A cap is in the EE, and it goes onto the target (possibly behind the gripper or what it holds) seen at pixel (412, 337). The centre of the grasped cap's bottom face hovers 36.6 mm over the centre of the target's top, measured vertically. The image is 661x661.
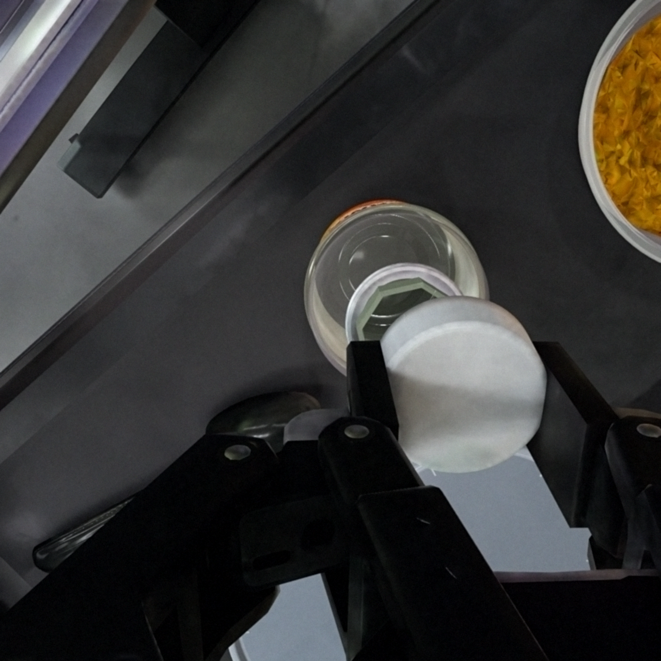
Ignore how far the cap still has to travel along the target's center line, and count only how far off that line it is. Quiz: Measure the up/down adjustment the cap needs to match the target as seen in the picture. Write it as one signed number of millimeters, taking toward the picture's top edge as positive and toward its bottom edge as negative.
-0.6 mm
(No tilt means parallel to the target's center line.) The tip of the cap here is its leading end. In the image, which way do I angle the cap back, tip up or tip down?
Tip down
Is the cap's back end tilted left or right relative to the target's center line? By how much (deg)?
right, 1 degree
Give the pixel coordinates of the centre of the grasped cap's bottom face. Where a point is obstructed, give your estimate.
(452, 370)
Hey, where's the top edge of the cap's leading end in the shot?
(458, 294)
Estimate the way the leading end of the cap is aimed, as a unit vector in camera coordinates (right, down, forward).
[-0.01, -0.40, 0.92]
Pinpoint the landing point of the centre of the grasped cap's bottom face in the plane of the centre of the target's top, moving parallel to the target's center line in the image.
(432, 335)
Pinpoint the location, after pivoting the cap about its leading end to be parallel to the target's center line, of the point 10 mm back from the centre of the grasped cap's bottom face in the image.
(460, 382)
